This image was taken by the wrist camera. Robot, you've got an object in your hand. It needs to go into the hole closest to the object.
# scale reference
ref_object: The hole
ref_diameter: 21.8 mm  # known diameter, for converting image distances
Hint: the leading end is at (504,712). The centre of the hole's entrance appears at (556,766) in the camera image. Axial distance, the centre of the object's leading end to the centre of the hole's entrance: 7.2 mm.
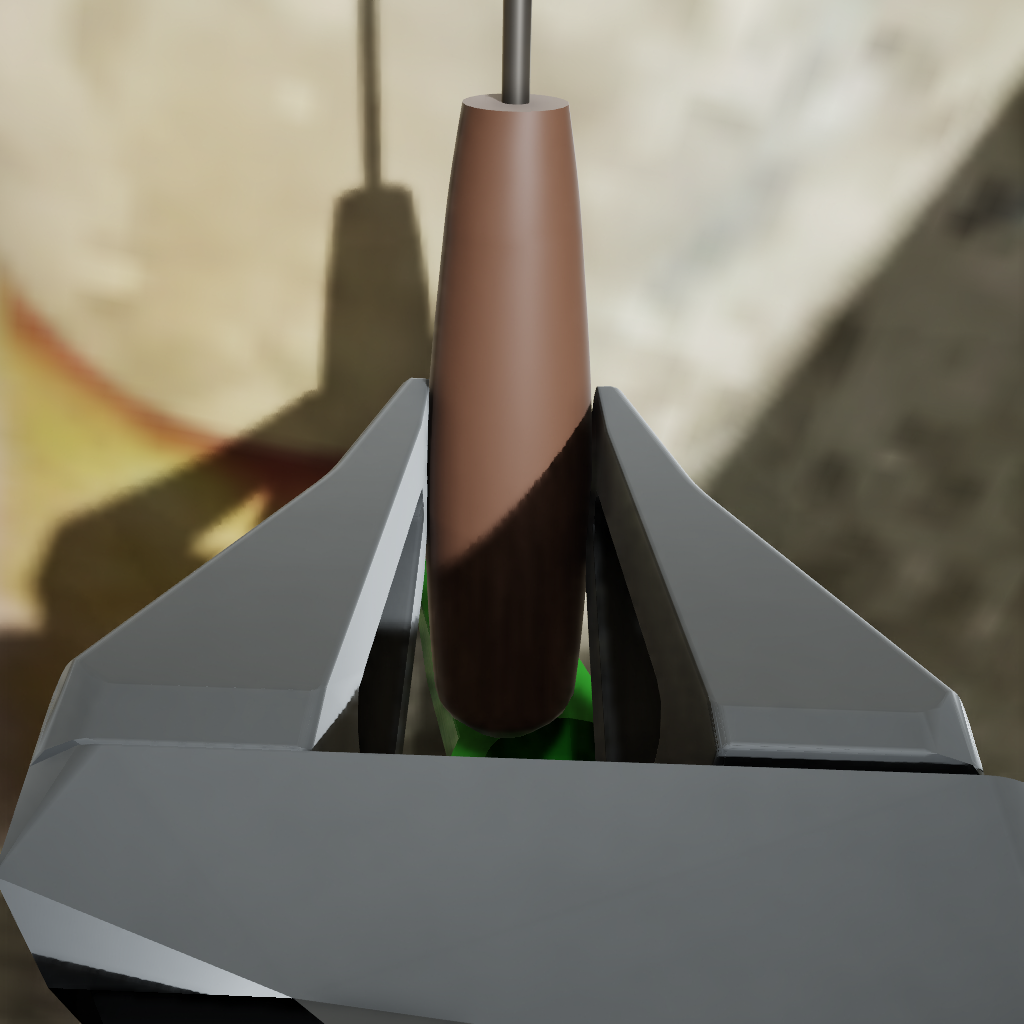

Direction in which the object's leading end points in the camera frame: [-0.02, 0.88, 0.47]
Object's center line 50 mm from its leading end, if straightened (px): (469,397)
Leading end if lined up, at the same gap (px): (553,727)
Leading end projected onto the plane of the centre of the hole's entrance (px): (508,750)

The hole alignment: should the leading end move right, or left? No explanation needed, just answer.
Right

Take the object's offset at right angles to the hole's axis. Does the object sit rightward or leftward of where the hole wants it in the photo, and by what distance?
Leftward, 6.7 mm

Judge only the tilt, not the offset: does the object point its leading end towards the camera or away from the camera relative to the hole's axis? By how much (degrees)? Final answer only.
Towards, 0.9°

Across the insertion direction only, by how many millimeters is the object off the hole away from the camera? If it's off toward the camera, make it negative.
+4.6 mm

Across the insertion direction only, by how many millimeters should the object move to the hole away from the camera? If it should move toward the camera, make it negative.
-4.6 mm

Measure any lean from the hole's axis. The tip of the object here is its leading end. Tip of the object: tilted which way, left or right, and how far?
5.9° to the left

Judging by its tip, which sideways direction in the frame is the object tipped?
Left
